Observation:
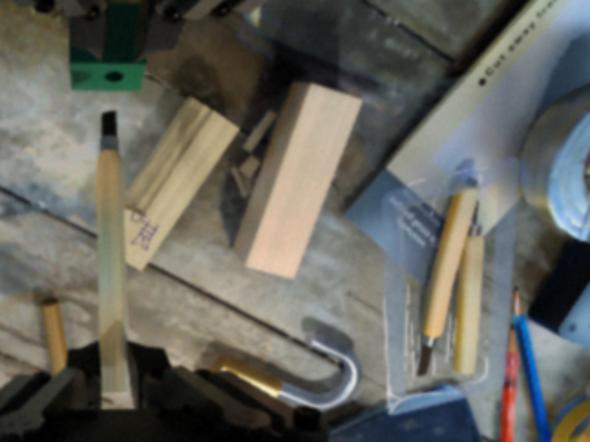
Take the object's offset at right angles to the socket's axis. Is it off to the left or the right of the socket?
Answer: left
